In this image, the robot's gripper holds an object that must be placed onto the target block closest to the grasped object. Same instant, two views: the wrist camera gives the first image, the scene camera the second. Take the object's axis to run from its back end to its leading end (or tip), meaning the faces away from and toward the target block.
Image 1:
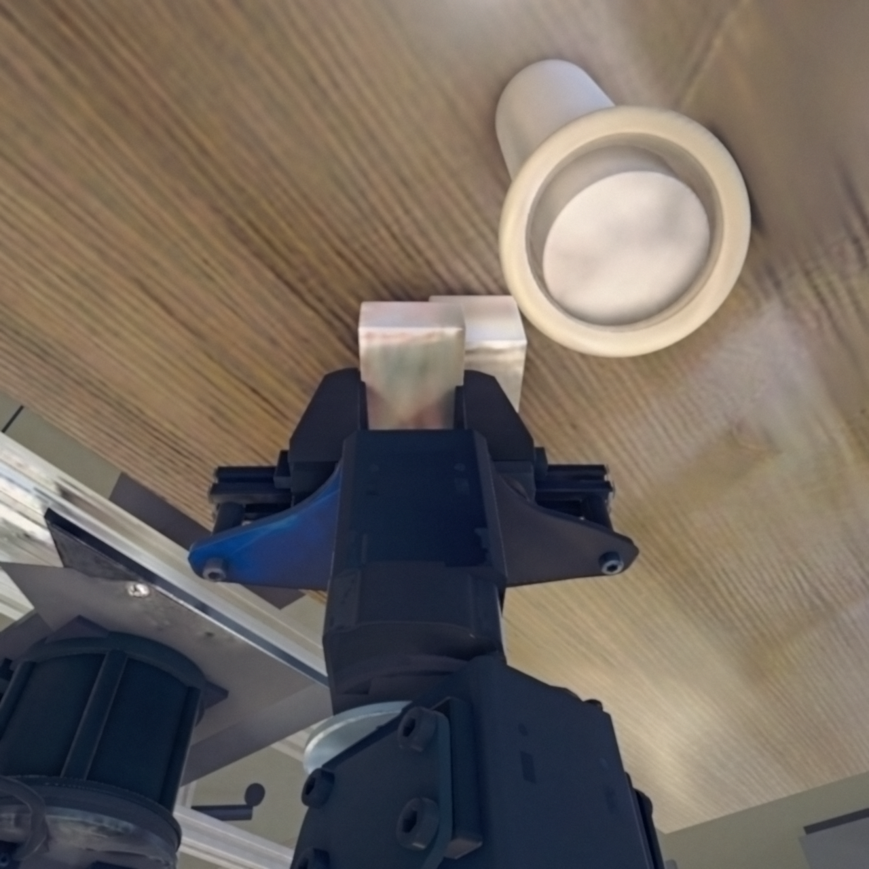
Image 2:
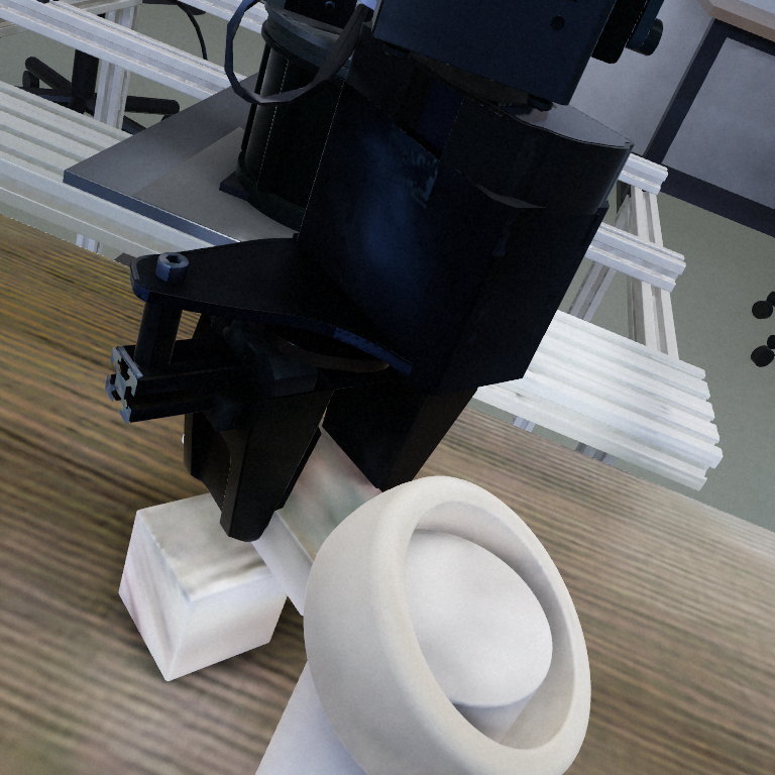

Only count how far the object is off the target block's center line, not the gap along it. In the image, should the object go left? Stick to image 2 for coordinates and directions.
Yes
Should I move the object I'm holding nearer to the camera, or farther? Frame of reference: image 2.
I should move it nearer.
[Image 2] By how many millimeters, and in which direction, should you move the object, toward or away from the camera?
15.2 mm toward the camera
